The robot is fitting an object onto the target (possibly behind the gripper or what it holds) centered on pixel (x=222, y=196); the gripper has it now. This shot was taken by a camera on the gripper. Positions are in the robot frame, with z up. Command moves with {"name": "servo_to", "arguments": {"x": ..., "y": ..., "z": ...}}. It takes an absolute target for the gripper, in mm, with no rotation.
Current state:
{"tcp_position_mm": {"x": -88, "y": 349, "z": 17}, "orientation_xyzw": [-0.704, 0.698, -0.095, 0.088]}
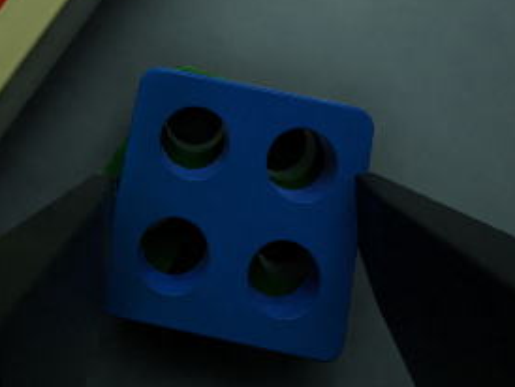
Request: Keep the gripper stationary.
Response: {"name": "servo_to", "arguments": {"x": -88, "y": 349, "z": 17}}
